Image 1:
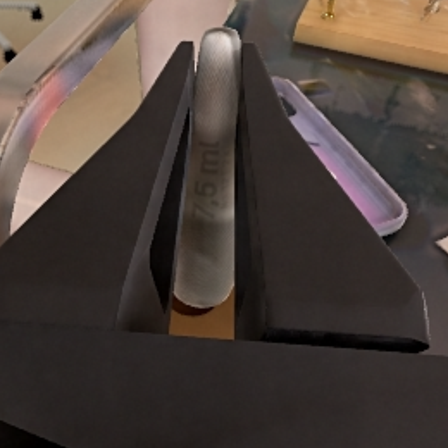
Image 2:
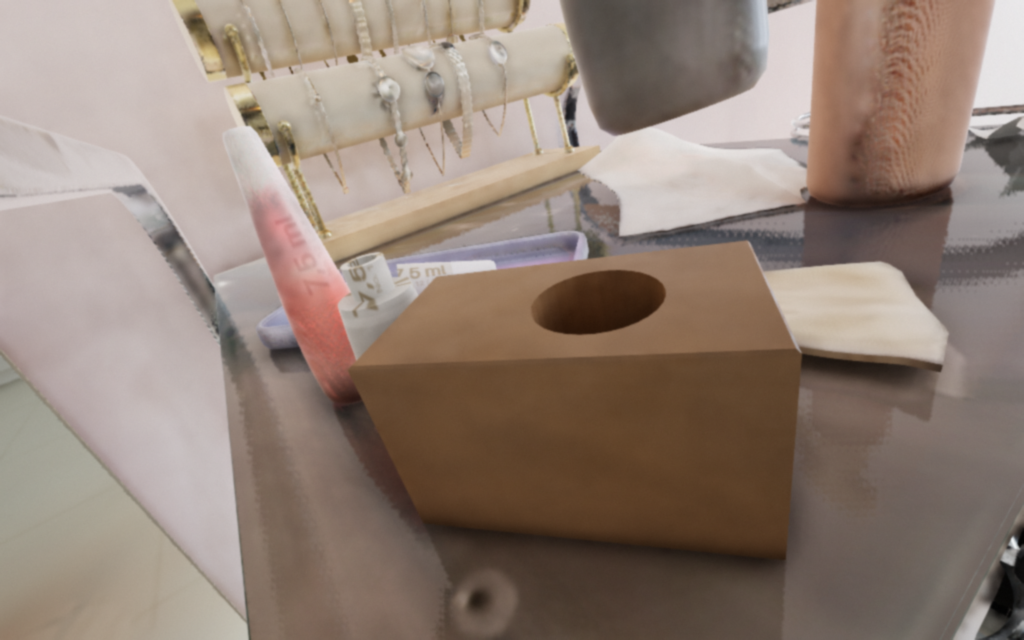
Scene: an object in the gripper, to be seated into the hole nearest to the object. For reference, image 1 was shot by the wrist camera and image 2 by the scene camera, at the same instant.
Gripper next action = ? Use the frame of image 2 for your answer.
Tilt the object's tail end 7 degrees right and 4 degrees closer to the camera, pivoting on its lower end. Move the object 15.5 mm left and 3.8 mm farther from the camera. Then push it straight in.
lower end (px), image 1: [201, 286]
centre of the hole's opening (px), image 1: [192, 290]
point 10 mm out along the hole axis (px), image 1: [192, 277]
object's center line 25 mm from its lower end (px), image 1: [204, 235]
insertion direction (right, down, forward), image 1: [0.01, 0.61, 0.79]
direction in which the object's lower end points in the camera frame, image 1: [-0.01, 0.72, 0.70]
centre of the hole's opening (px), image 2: [595, 298]
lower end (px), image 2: [679, 112]
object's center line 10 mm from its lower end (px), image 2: [663, 30]
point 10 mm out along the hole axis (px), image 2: [587, 247]
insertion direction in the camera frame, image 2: [0.23, 0.86, 0.46]
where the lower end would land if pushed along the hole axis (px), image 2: [689, 297]
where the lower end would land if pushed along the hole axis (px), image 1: [199, 324]
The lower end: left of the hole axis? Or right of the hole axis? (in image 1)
right
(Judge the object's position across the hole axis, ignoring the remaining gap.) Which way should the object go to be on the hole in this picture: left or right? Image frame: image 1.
left
